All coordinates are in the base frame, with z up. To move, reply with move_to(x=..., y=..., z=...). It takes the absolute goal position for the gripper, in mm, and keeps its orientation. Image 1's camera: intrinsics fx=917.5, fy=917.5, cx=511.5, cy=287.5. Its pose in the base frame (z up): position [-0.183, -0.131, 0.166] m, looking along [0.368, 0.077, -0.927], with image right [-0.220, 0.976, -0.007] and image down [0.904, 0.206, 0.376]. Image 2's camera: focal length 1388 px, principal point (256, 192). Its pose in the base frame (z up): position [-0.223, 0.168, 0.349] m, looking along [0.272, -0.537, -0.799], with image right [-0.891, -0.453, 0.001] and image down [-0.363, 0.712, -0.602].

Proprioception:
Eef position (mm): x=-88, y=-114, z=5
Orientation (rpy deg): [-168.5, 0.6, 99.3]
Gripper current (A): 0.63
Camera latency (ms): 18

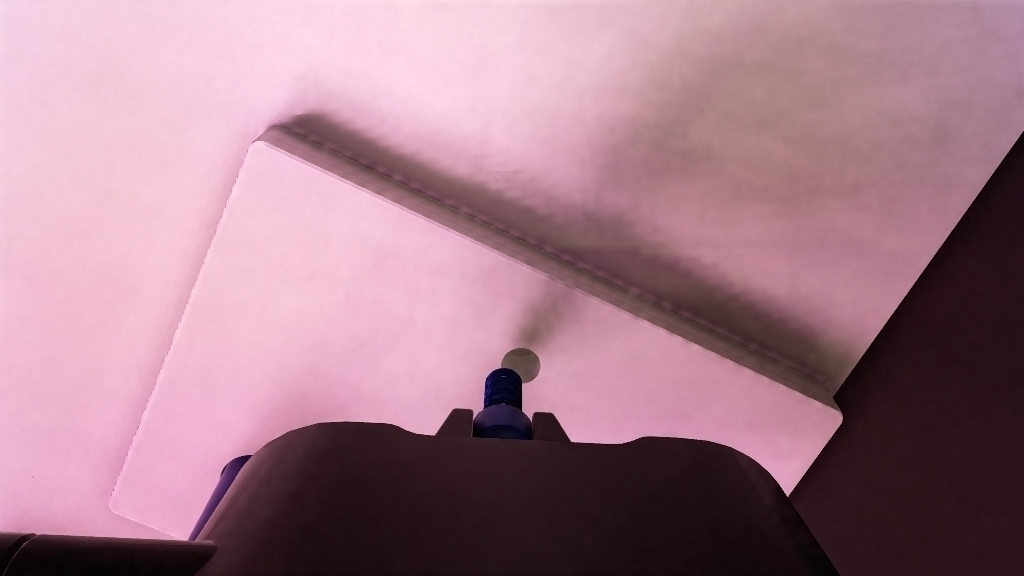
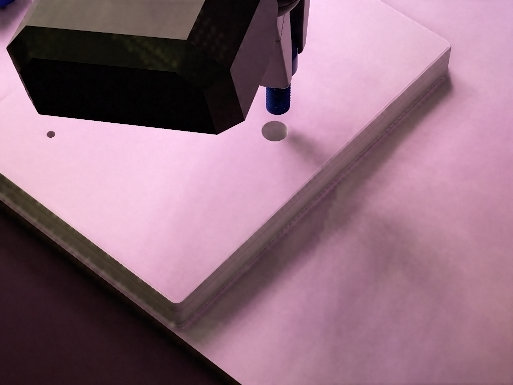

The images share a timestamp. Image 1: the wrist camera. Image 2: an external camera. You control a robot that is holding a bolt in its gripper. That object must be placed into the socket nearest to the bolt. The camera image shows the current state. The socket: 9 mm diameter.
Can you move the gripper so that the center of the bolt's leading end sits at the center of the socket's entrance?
move_to(x=-89, y=-110, z=-4)

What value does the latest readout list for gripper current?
0.63 A

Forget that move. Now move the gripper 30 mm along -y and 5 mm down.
move_to(x=-88, y=-144, z=0)
